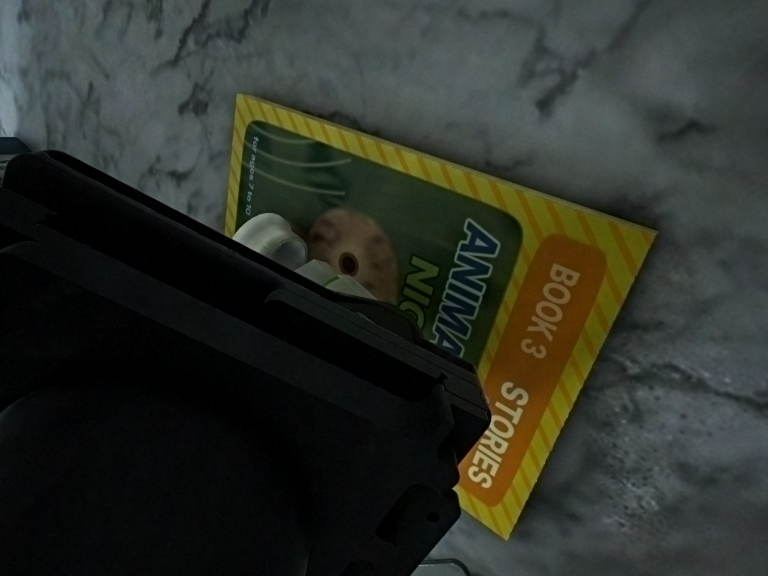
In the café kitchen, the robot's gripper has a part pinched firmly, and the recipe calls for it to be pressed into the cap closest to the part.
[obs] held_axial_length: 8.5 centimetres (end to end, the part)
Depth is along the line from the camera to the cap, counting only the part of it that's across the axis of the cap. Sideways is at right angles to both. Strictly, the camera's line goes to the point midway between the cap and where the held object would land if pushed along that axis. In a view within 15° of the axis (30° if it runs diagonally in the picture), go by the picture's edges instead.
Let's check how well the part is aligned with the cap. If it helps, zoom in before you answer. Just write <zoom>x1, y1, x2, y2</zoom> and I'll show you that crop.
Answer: <zoom>230, 200, 350, 320</zoom>
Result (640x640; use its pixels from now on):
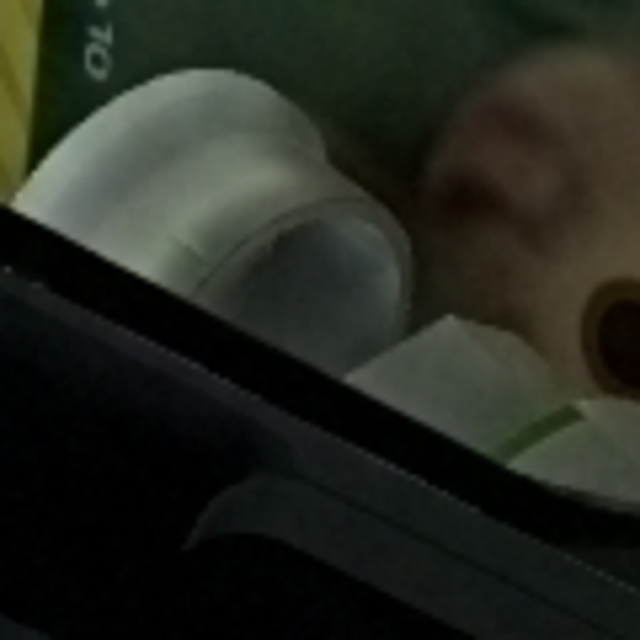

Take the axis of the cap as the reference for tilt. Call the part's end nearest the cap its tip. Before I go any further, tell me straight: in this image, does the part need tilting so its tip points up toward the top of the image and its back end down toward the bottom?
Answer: No

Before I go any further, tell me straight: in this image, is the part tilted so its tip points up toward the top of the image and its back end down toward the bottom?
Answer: Yes

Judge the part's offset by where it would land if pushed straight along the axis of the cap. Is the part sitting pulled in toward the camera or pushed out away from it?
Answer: Pulled in toward the camera, 4.5 mm.

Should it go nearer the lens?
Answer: No

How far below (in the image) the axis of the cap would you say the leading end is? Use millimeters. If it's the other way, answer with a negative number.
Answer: -0.2
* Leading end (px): (401, 440)
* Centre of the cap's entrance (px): (282, 353)
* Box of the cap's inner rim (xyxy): [158, 218, 399, 484]
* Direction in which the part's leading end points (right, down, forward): [-0.69, -0.60, 0.40]
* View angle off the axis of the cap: 56°
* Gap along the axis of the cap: 16.4 mm
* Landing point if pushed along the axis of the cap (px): (258, 331)
